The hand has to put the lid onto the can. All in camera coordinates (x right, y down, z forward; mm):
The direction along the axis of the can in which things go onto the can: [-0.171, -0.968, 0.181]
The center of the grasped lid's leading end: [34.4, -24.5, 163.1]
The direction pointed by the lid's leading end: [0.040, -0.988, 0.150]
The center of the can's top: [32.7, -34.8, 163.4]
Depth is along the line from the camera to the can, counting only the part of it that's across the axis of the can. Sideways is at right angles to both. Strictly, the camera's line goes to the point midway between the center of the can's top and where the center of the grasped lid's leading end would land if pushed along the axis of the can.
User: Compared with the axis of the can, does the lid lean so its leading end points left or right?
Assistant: right
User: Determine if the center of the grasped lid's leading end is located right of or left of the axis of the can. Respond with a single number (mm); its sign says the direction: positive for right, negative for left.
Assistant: -0.4
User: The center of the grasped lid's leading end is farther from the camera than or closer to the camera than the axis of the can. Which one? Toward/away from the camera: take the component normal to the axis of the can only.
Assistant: farther
